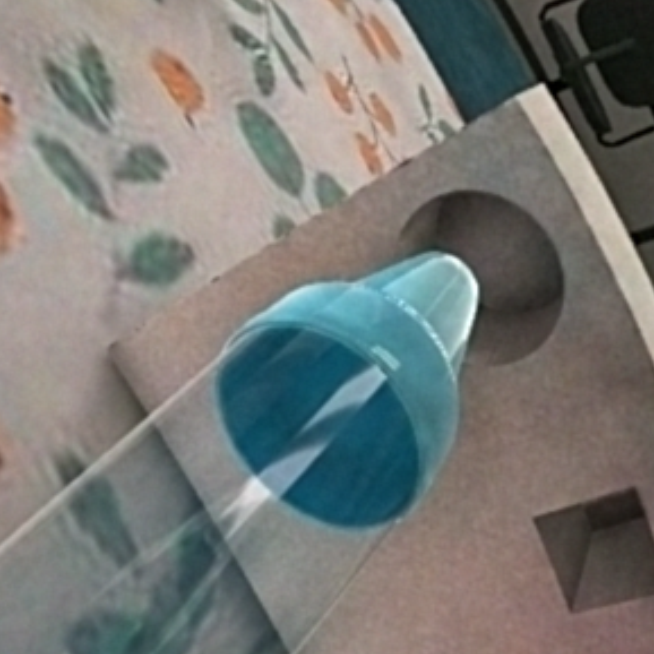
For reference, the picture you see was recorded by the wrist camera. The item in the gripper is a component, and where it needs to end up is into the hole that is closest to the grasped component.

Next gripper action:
Tilt the component's back end 4° right and 11° toward the top of the picture, pivoting on its leading end. Shift the component 3.3 mm right and 1.2 mm toward the bottom of the picture. Then push it straight in.
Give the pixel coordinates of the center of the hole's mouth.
[477, 279]
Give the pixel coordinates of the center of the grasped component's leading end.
[444, 286]
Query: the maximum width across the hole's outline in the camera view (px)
184 px
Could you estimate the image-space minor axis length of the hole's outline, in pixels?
162 px
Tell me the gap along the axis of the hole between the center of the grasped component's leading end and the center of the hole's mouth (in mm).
13.4 mm
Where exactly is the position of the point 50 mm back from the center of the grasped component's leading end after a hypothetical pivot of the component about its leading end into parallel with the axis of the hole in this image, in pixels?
[341, 401]
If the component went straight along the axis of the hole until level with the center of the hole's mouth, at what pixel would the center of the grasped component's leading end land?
[461, 266]
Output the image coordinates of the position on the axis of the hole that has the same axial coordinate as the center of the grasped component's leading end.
[461, 301]
